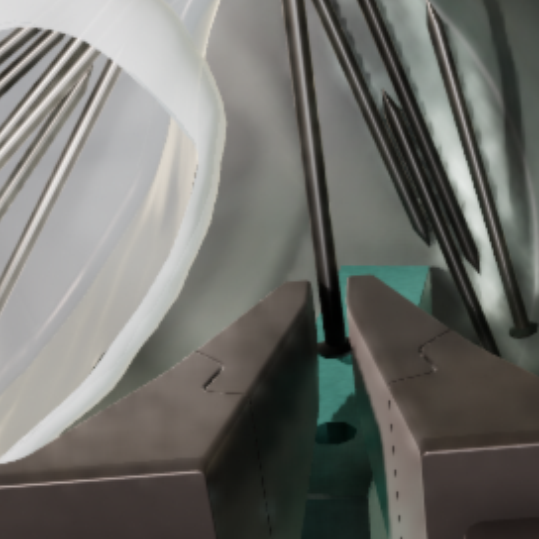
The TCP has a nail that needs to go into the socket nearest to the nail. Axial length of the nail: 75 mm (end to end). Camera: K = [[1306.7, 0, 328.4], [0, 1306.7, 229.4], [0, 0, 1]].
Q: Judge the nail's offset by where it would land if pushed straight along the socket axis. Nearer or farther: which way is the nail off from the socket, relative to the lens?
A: Farther

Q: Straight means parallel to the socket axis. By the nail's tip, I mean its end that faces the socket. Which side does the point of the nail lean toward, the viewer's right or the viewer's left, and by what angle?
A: The viewer's right, 3°

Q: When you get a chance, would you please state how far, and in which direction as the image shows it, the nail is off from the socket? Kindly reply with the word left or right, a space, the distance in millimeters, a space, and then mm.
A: right 2 mm
